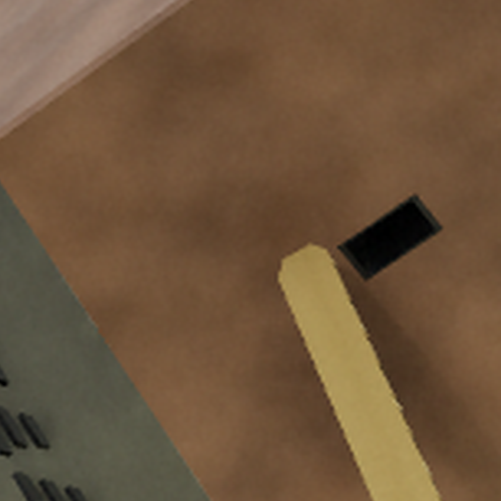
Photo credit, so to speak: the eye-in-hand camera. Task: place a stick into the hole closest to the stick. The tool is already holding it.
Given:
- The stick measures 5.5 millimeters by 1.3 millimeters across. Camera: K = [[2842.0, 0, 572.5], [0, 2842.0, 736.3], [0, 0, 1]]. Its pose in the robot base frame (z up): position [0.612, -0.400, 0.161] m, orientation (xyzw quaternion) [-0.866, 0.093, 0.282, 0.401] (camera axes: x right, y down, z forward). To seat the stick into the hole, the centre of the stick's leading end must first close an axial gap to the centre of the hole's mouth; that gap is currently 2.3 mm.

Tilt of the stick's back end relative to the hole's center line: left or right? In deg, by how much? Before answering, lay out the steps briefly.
Leading end at x=300, y=256
30 mm back along its center line: x=382, y=443
If it were straight, that would be at x=301, y=405
The difference has a component of 79.2 px right
At about 11.12 px/mm, that's 79.2 / 11.12 = 7.1 mm
Its back end leans asin(7.1 / 30) = 14° that way, so its leading end points left
=> right, 14 deg
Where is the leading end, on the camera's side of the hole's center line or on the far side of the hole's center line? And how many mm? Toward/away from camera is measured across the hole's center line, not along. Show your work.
Leading end at x=300, y=256, hole at x=390, y=237
Gap along the axis ≈ 2.3 mm
Pushed straight in, it lands at x=299, y=245
Its miss has a component of 5.4 px away from the camera
Scale that way ≈ 9.27 px/mm
Offset = 5.4 / 9.27 = 0.6 mm
=> far side, 0.6 mm
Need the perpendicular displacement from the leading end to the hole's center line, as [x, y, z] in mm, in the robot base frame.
[7.5, 1.4, -4.7]
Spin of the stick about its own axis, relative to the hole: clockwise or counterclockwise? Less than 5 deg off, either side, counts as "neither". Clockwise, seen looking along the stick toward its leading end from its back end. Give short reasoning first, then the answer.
Across its leading end, its midline runs from x=279, y=268 to x=320, y=244
Matched to the hole, that would run from x=281, y=270 to x=319, y=241
So it's rolled about 9° clockwise
=> clockwise
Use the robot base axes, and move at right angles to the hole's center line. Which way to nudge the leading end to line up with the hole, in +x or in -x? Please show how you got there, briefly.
Move right ≈ 8.9 mm, along [0.81, 0.15, -0.57]
Move away from the camera ≈ -0.6 mm, along [-0.57, -0.10, -0.82]
x: 8.9 × 0.81 + -0.6 × -0.57 = 7.6 mm
=> +x
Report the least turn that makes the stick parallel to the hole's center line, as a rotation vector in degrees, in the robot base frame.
[-15, -3, -6]
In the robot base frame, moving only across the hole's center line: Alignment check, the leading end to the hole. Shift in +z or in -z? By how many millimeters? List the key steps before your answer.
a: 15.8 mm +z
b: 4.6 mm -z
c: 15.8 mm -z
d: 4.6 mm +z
Move right ≈ 8.9 mm, along [0.81, 0.15, -0.57]
Move away from the camera ≈ -0.6 mm, along [-0.57, -0.10, -0.82]
z: 8.9 × -0.57 + -0.6 × -0.82 = -4.6 mm
=> b
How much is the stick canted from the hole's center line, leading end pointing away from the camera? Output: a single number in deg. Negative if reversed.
-10
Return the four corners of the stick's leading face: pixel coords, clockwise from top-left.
x=276, y=263, x=317, y=239, x=323, y=248, x=282, y=272
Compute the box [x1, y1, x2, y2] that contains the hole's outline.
[344, 199, 436, 275]
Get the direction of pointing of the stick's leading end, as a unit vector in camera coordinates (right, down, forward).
[-0.31, -0.68, 0.66]
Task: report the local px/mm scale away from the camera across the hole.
9.3
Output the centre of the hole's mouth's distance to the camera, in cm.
28.6 cm
